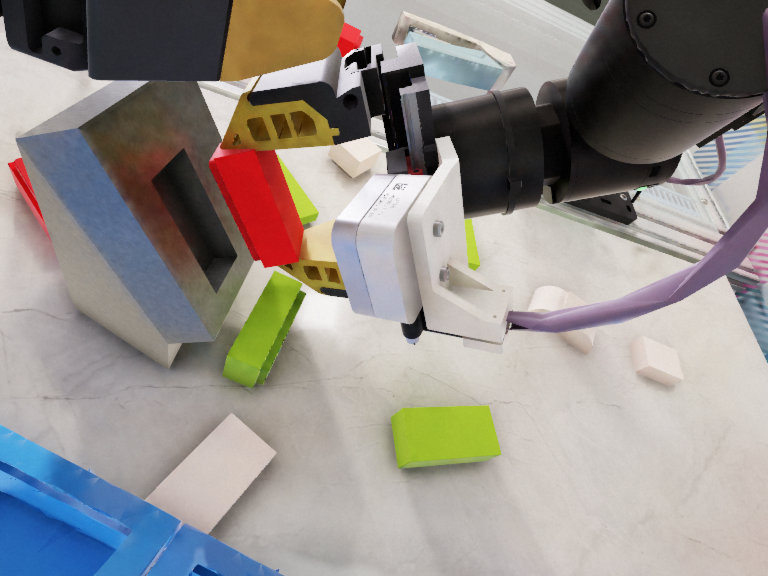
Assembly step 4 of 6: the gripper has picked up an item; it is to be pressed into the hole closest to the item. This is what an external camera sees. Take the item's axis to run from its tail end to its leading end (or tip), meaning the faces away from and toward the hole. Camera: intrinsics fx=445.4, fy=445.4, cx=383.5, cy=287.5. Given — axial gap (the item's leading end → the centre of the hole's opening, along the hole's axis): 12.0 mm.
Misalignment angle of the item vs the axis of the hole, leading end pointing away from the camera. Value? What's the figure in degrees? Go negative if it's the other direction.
-7
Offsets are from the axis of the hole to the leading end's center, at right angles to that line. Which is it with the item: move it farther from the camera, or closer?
Move it closer to the camera, 18.3 mm.
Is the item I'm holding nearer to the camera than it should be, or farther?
It's farther than it should be.
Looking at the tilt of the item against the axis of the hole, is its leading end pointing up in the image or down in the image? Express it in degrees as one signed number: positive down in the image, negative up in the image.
4
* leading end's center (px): [238, 204]
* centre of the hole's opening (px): [200, 223]
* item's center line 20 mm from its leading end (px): [275, 197]
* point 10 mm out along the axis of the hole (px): [219, 221]
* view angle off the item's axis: 69°
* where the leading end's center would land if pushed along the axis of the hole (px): [217, 207]
